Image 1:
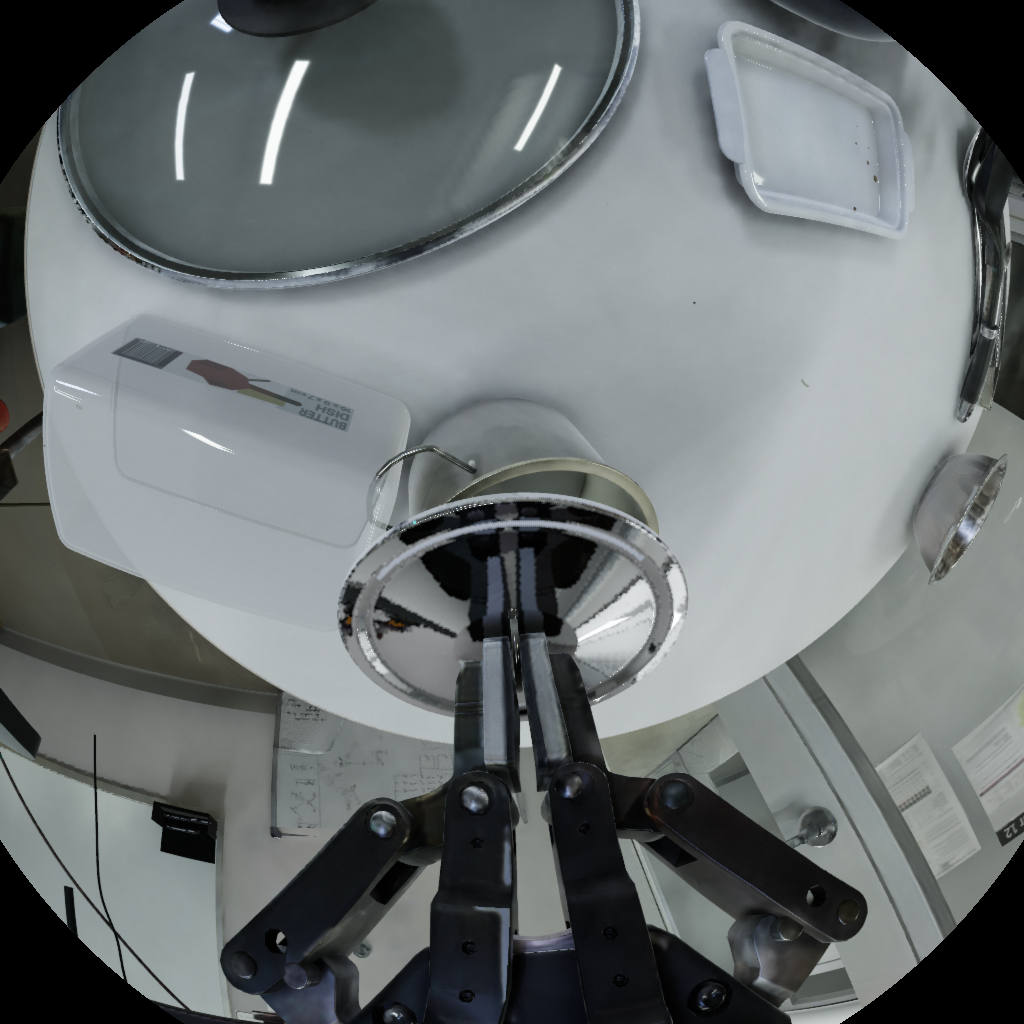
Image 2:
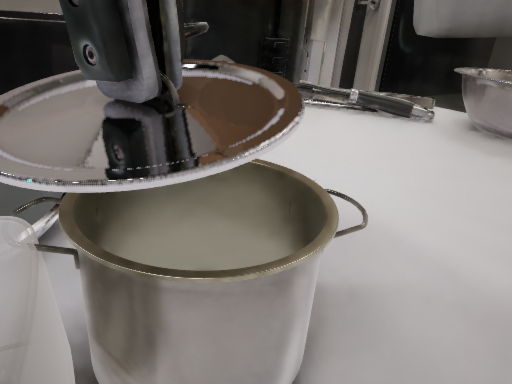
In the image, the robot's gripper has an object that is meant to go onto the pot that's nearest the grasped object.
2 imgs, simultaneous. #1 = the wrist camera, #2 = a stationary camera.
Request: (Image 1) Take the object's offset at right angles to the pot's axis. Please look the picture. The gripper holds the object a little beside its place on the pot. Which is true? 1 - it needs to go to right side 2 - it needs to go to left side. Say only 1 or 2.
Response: 1

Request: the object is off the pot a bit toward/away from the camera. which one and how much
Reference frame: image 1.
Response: toward, 15 mm

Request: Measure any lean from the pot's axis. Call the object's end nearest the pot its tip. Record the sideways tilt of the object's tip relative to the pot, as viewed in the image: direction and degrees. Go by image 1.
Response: Right, 9°

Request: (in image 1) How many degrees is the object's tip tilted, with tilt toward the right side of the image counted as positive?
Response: 9°

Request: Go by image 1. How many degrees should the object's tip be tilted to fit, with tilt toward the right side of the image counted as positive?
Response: -9°
